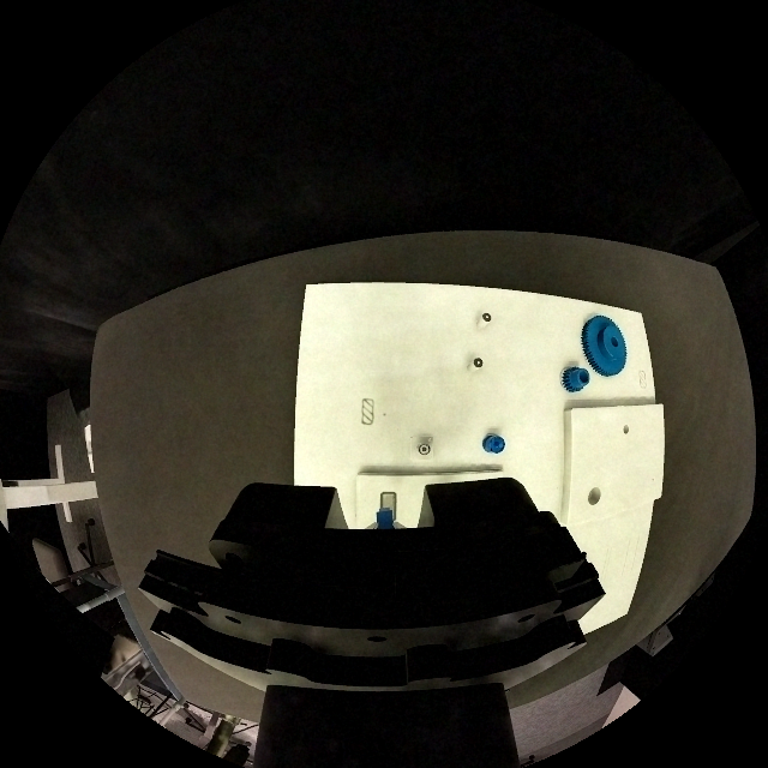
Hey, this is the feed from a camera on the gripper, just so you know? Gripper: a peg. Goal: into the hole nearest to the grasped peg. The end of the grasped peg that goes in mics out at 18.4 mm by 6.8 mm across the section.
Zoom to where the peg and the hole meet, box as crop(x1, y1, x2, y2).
crop(330, 460, 450, 580)
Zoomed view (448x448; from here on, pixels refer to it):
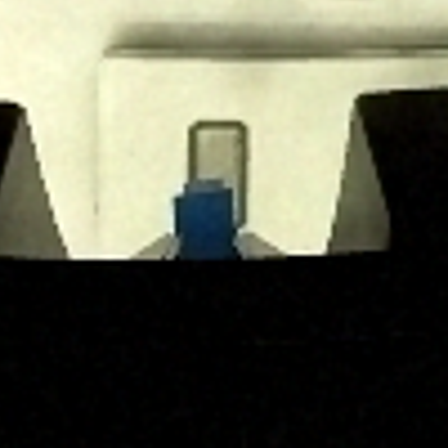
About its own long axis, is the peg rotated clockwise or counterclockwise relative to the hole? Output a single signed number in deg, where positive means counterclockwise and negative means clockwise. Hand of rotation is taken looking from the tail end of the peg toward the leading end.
8
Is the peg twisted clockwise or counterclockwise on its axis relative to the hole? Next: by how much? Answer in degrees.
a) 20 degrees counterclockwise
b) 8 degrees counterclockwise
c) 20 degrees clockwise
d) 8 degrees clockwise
b
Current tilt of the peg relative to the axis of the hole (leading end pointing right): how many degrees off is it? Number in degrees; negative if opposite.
-1
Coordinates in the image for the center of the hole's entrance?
[217, 176]
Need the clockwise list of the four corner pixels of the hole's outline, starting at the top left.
[199, 130], [237, 131], [236, 221], [198, 221]
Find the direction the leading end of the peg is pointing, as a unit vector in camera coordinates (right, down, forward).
[-0.01, 0.10, 0.99]
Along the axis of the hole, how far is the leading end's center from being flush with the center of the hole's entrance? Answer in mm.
Unclear at this size: roughly 22 to 44 mm. A closer look would settle it.
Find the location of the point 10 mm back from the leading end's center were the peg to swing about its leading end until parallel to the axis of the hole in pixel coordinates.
[209, 247]
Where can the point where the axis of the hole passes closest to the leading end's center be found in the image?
[219, 229]
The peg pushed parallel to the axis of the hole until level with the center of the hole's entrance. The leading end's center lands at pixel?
[209, 175]
